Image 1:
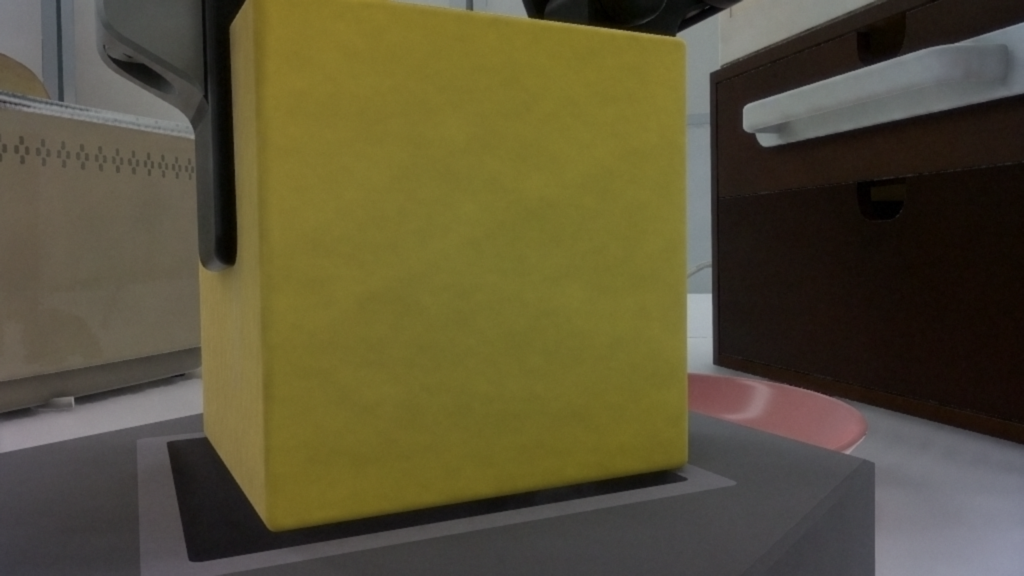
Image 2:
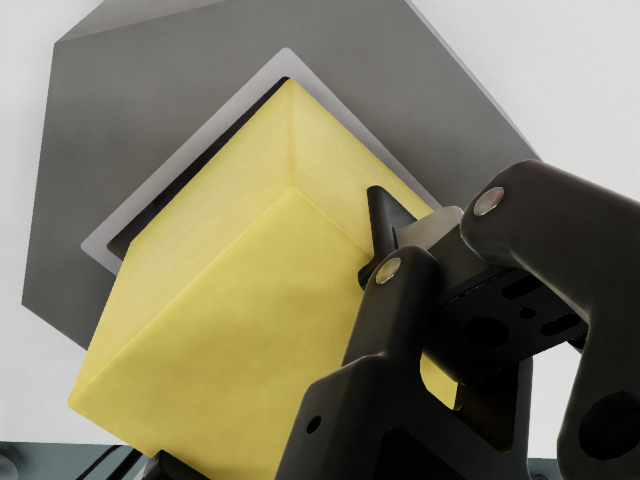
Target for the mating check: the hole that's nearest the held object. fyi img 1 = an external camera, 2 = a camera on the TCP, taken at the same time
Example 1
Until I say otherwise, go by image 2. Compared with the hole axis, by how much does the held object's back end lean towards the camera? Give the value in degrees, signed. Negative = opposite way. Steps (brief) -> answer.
If it were straight, the held object would be seen about 29° from end-on
It's seen about 28° from end-on
Its back end leans 29 - 28 = 1° towards the camera, so its leading end points away from the camera
Answer: 1
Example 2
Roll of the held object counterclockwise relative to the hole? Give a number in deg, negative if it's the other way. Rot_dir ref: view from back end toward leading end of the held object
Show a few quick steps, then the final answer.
Across its leading end, its midline runs from (205, 163) to (373, 303)
Matched to the hole, that would run from (208, 160) to (370, 306)
So it's rolled about 2° counterclockwise
Answer: 2
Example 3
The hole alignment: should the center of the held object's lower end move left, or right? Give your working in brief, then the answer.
Leading end at (294, 237), hole at (282, 247)
Gap along the axis ≈ 0.6 mm
Pushed straight in, it lands at (294, 236)
Its miss has a component of 11.2 px right
Scale that way ≈ 3.89 px/mm
Offset = 11.2 / 3.89 = 2.9 mm
Answer: left
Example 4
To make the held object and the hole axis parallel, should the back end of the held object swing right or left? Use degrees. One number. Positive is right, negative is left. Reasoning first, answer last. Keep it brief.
Leading end at (294, 237)
50 mm back along its center line: (296, 358)
If it were straight, that would be at (294, 360)
The difference has a component of 1.8 px right
At about 5.12 px/mm, that's 1.8 / 5.12 = 0.4 mm
Its back end leans asin(0.4 / 50) = 0° that way
Answer: 0
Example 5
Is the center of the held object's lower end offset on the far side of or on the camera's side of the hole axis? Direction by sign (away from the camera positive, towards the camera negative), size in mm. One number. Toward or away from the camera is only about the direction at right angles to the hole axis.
-3.5
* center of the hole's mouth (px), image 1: (397, 458)
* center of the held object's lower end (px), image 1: (423, 450)
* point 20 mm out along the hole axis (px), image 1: (393, 331)
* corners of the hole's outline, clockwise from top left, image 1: (166, 441), (503, 404), (692, 480), (189, 564)
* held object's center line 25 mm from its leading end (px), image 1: (421, 294)
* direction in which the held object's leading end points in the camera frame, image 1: [0.01, 1.00, 0.04]
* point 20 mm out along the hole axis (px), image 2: (281, 290)
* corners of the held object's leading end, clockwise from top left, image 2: (290, 75), (457, 232), (297, 367), (129, 242)
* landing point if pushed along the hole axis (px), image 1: (424, 454)
